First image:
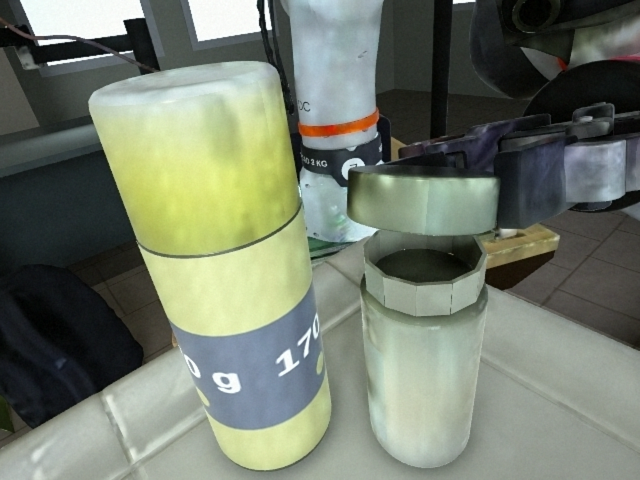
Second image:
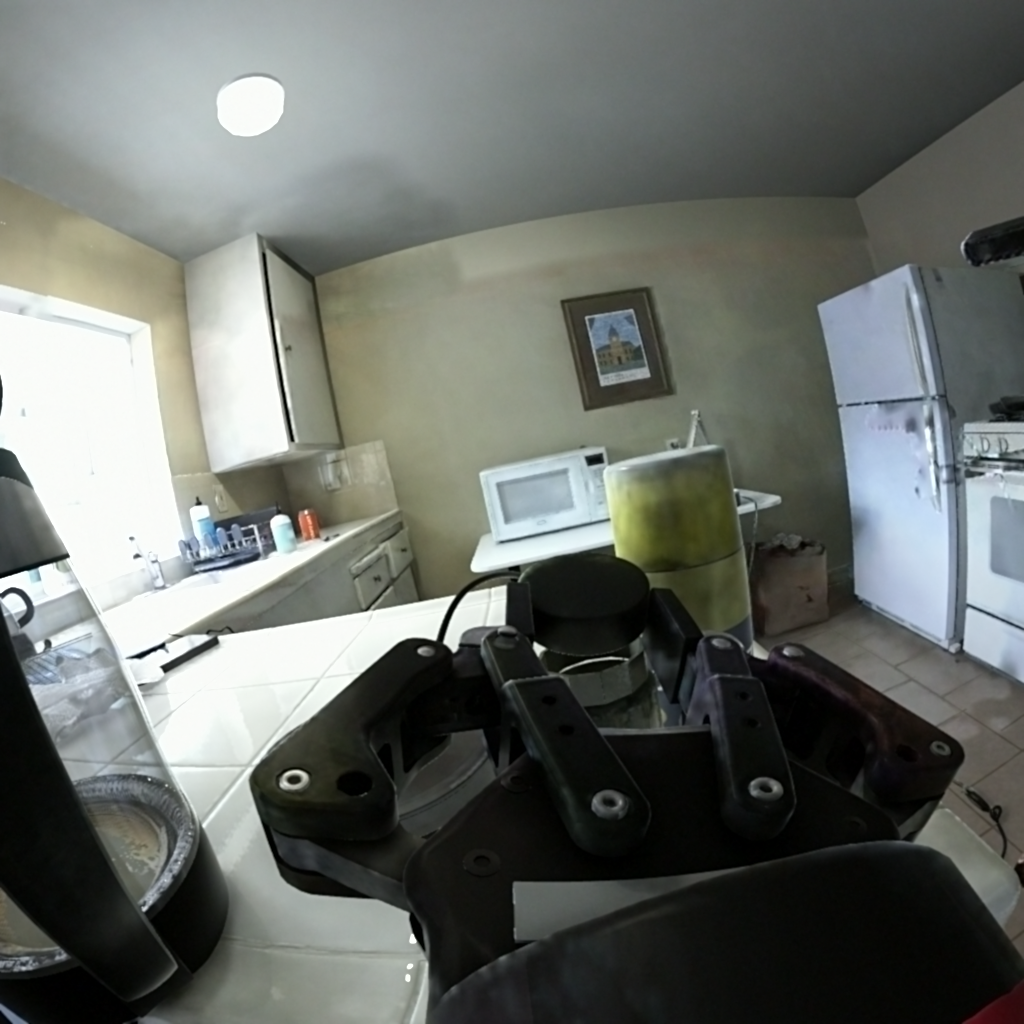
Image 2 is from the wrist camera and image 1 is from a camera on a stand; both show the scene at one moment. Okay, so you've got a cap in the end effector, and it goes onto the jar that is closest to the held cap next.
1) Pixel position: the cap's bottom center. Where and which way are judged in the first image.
[417, 218]
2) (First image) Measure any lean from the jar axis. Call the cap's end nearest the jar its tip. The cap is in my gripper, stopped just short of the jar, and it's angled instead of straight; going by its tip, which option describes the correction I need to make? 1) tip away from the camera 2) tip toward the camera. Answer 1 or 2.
1
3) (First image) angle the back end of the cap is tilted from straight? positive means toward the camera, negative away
-18°
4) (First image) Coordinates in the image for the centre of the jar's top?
[422, 248]
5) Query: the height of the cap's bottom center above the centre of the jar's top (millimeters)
12
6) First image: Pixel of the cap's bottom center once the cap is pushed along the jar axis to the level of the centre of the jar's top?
[417, 251]
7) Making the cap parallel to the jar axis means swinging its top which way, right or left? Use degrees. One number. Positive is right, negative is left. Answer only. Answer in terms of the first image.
-4
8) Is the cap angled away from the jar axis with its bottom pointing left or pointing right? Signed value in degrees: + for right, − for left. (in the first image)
-4
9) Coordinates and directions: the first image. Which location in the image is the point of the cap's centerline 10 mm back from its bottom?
[420, 185]
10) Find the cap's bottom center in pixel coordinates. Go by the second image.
[583, 617]
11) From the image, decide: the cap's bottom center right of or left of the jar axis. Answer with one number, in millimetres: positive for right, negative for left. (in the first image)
-1
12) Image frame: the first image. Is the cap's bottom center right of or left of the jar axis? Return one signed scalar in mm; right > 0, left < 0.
-1
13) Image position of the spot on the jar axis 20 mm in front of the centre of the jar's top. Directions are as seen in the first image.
[423, 191]
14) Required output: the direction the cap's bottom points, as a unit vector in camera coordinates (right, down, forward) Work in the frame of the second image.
[0.08, 0.92, 0.39]
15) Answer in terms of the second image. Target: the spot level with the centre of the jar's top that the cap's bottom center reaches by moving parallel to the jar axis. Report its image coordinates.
[589, 648]
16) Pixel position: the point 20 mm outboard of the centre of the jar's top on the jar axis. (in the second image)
[580, 597]
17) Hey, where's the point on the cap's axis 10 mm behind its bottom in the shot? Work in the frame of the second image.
[583, 592]
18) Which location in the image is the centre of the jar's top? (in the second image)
[590, 651]
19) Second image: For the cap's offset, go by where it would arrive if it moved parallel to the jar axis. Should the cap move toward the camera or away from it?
toward
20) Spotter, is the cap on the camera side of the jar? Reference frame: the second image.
No
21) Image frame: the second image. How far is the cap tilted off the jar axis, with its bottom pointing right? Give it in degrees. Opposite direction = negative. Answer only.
-8
